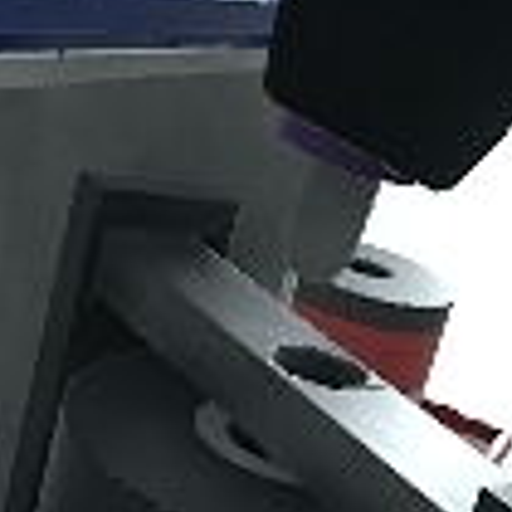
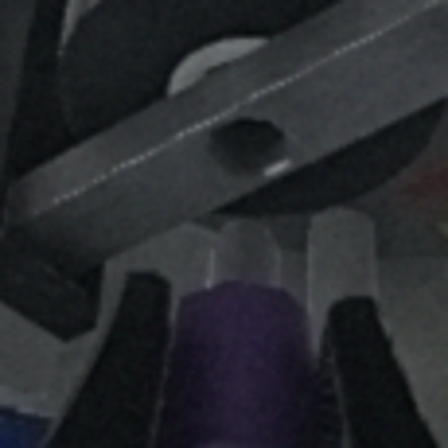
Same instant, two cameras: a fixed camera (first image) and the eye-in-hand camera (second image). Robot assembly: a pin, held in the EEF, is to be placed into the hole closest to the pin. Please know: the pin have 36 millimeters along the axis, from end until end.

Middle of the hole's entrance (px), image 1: (319, 366)
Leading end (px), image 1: (308, 273)
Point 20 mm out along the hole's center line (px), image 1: (369, 203)
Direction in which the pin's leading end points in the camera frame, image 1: [-0.34, 0.89, 0.30]
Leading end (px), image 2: (245, 233)
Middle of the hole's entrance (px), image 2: (250, 148)
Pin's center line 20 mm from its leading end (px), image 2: (239, 364)
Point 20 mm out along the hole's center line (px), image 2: (244, 277)
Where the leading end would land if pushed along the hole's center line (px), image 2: (248, 169)
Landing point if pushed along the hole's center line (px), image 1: (284, 355)
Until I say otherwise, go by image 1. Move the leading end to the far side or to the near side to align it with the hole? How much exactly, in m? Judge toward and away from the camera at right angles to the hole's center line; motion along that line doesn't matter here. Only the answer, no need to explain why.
0.0001 m to the near side
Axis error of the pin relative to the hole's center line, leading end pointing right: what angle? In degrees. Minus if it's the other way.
-3
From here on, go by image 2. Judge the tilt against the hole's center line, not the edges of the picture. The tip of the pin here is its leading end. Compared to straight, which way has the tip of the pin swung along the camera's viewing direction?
Away from the camera
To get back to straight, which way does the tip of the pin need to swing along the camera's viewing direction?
Toward the camera
